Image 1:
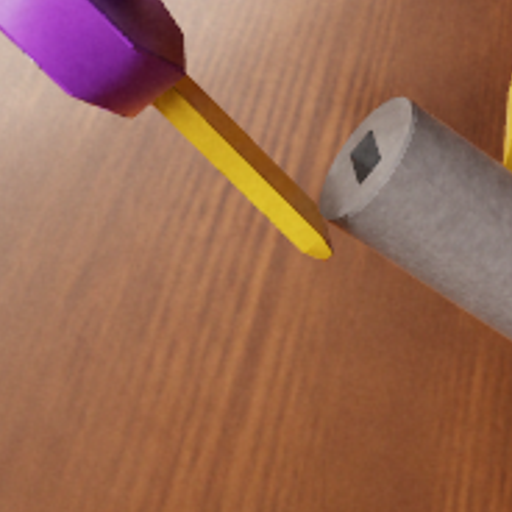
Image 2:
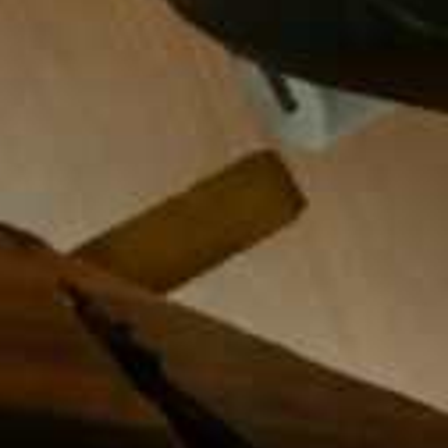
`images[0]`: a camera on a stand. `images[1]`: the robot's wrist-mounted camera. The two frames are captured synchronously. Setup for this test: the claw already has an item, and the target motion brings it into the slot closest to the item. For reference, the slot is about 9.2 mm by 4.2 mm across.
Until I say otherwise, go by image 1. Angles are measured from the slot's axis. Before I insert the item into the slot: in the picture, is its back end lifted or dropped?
Lifted
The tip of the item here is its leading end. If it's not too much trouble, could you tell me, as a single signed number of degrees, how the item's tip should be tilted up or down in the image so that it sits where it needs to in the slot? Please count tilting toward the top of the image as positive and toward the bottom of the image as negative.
+11°
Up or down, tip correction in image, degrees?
Up 11°
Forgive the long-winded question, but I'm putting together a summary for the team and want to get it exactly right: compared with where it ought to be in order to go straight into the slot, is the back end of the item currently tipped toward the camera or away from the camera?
Toward
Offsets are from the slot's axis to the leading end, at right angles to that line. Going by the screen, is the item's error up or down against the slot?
The error is down on the screen.
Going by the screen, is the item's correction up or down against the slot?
The correction is up on the screen.
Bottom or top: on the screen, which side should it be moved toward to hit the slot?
top
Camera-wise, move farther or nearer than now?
Farther
